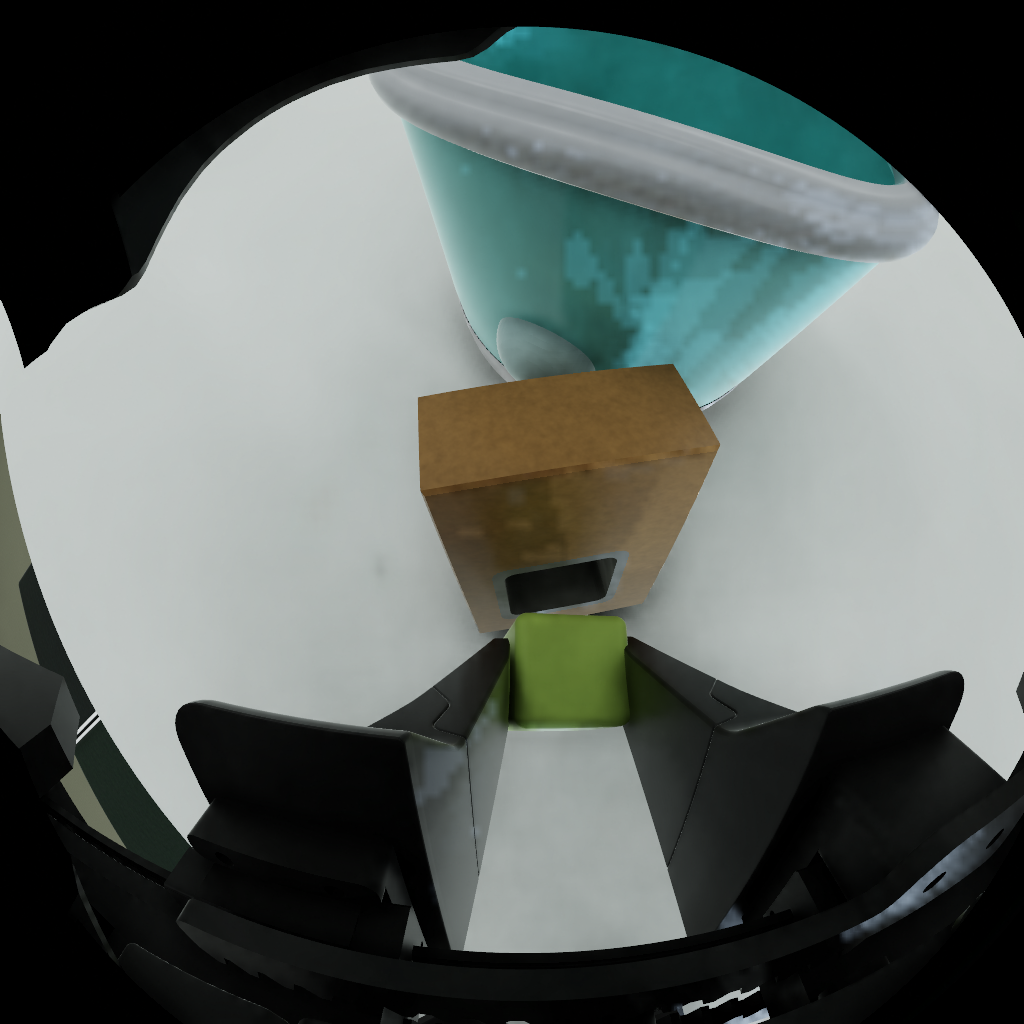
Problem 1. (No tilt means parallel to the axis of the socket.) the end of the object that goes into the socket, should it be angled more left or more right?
left

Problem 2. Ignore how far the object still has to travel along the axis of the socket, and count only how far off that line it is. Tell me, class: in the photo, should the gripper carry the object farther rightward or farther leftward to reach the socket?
It should carry it farther rightward.

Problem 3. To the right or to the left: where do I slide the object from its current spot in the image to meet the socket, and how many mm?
To the right, 2.1 mm

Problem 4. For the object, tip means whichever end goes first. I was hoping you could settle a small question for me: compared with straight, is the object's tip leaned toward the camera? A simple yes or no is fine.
Yes

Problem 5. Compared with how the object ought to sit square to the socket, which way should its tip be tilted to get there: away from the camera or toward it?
Away from the camera
